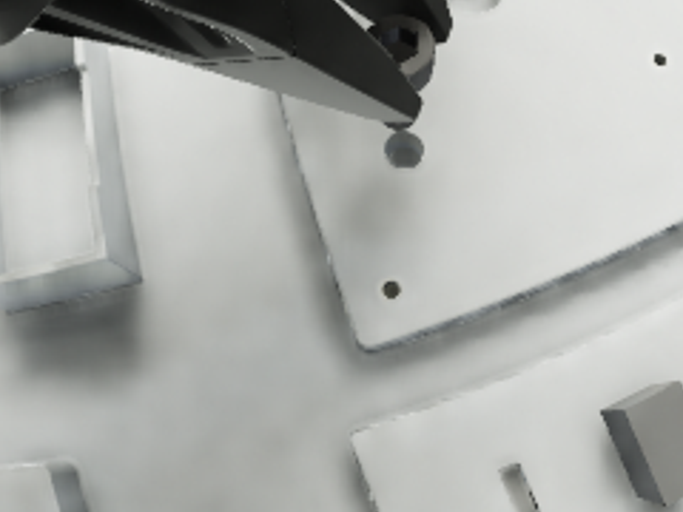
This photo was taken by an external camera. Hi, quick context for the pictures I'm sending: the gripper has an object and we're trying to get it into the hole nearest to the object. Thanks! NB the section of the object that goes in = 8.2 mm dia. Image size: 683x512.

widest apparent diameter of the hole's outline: 40 px
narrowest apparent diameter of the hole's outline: 36 px
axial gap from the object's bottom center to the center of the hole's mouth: 11 mm
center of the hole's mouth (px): (404, 149)
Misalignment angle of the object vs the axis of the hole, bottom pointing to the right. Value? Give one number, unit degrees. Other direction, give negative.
0
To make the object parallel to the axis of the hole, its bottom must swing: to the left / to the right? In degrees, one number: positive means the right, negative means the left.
0
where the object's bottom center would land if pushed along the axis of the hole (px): (399, 134)
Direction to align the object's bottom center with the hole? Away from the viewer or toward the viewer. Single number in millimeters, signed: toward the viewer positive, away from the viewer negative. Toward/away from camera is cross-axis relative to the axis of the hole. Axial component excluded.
4
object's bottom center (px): (398, 113)
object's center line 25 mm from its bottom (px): (398, 53)
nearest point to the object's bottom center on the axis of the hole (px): (404, 129)
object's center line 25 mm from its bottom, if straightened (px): (397, 51)
